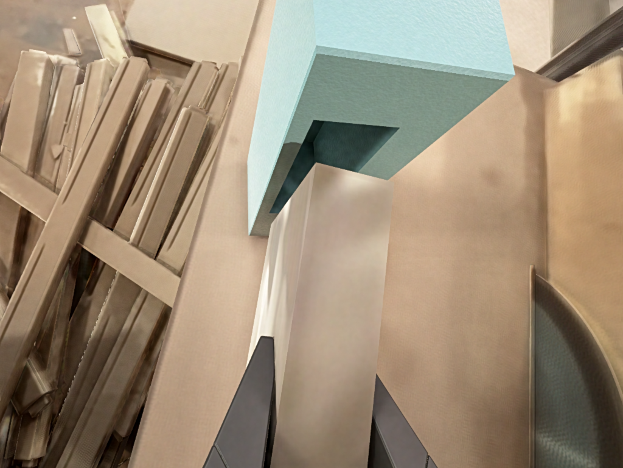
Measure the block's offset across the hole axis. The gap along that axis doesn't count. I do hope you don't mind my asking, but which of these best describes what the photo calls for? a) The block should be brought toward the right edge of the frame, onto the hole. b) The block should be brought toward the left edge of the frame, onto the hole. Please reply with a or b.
a

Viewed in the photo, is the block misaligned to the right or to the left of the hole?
Left

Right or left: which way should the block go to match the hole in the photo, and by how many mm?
Right, 1 mm

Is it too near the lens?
No

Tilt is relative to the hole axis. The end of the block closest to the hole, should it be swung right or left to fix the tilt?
It should be swung left.
